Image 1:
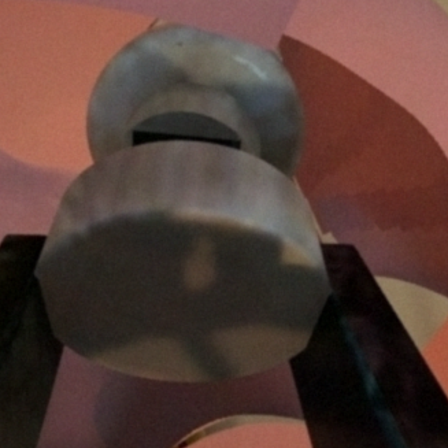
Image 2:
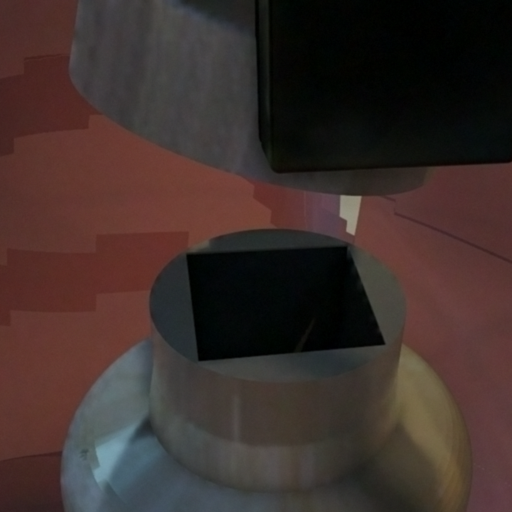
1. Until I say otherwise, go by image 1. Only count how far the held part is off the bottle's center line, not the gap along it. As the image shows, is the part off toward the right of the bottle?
Yes
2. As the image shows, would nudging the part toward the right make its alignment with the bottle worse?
Yes
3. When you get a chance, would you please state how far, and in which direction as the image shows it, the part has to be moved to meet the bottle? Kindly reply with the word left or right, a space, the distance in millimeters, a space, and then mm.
left 2.0 mm
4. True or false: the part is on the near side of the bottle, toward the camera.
True
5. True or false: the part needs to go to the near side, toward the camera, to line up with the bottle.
False
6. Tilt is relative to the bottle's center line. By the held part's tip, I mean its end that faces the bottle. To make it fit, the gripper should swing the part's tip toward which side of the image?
Right
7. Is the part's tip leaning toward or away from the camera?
It's leaning toward the camera.
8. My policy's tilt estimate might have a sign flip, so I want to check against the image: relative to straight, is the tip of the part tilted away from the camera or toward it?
The tip is tilted toward the camera.
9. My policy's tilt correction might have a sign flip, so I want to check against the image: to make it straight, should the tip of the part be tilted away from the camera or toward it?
The tip should be tilted away from the camera.
